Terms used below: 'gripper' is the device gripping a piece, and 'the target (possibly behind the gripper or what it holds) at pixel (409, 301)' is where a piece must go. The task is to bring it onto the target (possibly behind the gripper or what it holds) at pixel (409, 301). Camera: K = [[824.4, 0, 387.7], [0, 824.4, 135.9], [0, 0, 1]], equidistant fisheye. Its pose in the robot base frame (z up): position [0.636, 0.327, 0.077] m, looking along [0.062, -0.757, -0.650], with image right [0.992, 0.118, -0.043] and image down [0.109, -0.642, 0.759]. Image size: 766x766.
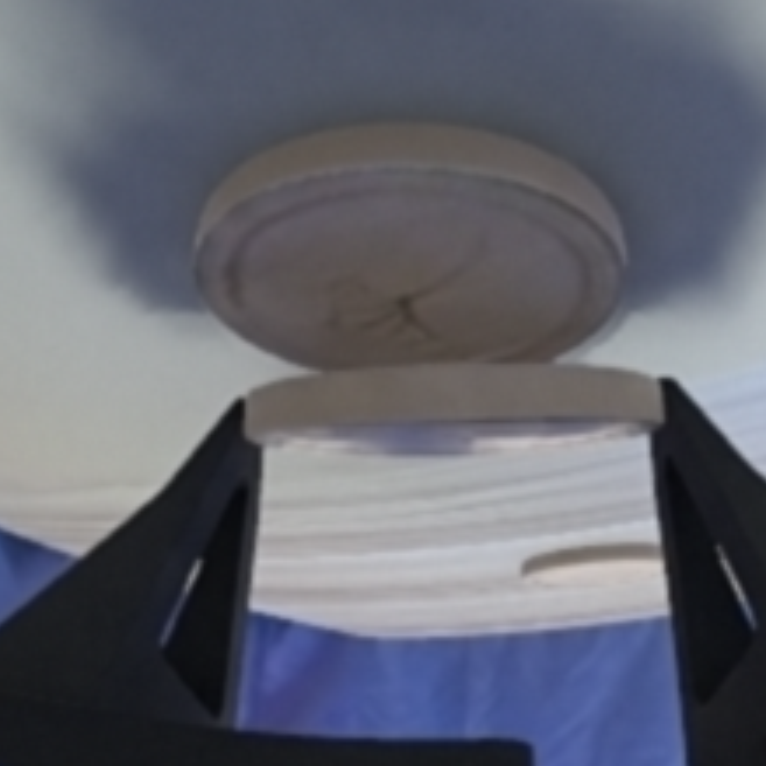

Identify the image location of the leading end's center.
[453, 398]
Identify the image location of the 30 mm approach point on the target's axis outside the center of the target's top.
[403, 458]
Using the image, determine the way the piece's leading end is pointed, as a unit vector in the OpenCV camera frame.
[0.00, -0.90, 0.44]
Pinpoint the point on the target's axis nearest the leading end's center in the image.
[407, 359]
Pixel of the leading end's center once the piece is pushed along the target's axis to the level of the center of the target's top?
[453, 344]
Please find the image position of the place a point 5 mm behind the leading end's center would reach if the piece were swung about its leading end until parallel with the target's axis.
[453, 422]
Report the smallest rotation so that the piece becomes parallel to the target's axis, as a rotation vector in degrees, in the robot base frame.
[-14, -4, 0]
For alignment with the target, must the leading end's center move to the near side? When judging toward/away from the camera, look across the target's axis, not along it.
Yes
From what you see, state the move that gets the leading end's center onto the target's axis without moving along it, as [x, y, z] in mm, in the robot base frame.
[-11.2, 16.1, 0.0]
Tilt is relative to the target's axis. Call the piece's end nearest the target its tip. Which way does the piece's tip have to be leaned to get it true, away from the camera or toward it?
Away
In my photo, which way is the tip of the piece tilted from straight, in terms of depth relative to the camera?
Toward the camera
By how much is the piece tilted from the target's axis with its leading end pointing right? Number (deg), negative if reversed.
-2
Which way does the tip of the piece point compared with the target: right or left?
Left
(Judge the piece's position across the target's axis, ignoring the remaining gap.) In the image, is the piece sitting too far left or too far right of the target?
Right
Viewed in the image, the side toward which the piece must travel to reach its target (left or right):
Left
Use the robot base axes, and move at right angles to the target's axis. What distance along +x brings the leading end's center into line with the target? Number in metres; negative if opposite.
-0.0112
